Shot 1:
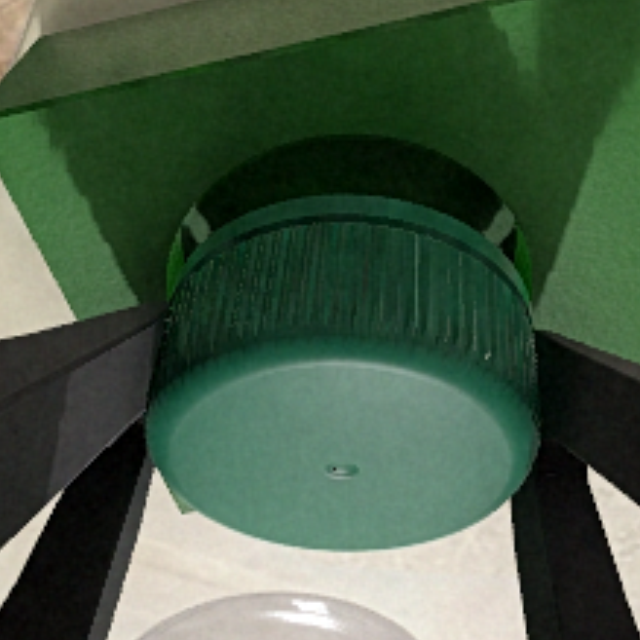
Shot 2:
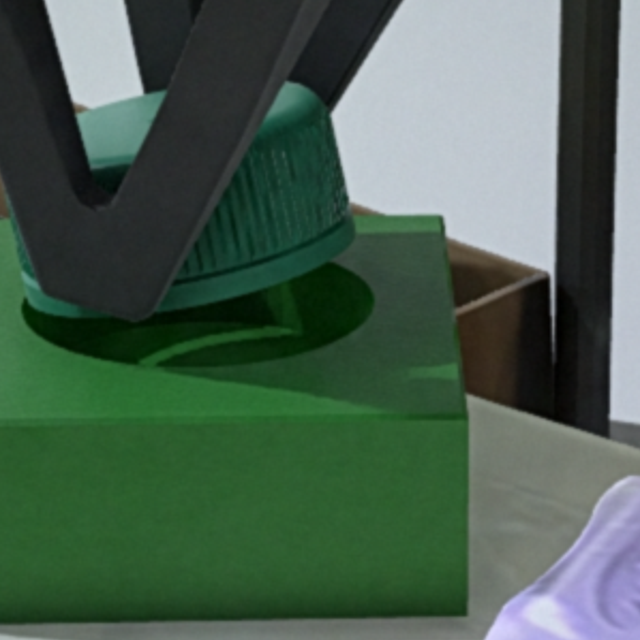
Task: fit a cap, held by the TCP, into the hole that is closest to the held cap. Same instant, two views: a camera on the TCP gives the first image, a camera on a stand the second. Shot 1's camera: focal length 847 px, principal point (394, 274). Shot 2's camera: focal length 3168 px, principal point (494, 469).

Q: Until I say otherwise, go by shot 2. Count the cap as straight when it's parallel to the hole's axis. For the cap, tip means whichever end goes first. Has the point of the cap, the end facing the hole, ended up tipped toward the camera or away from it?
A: Toward the camera

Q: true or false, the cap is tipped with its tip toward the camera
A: true

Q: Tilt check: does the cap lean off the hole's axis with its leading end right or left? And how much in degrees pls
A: Right, 10 degrees

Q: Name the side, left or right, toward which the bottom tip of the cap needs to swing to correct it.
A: left
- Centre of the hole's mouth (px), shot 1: (351, 300)
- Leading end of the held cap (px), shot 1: (351, 331)
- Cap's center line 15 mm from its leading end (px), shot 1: (346, 436)
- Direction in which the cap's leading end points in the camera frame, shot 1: [0.00, -0.71, 0.70]
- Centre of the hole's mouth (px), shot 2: (198, 302)
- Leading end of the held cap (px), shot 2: (192, 262)
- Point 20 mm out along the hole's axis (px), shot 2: (194, 154)
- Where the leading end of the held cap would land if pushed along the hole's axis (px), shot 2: (193, 301)
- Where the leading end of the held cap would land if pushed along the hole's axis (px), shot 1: (351, 305)

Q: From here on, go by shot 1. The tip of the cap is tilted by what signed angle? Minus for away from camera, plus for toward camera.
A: +11°

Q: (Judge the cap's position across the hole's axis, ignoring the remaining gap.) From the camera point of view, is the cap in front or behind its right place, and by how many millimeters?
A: Behind, 0.7 mm

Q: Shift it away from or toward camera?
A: Toward

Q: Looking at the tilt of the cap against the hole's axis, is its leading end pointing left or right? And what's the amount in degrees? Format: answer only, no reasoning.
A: Right, 3 degrees

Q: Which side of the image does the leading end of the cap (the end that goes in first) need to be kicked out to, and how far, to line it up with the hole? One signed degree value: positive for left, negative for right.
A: 3°
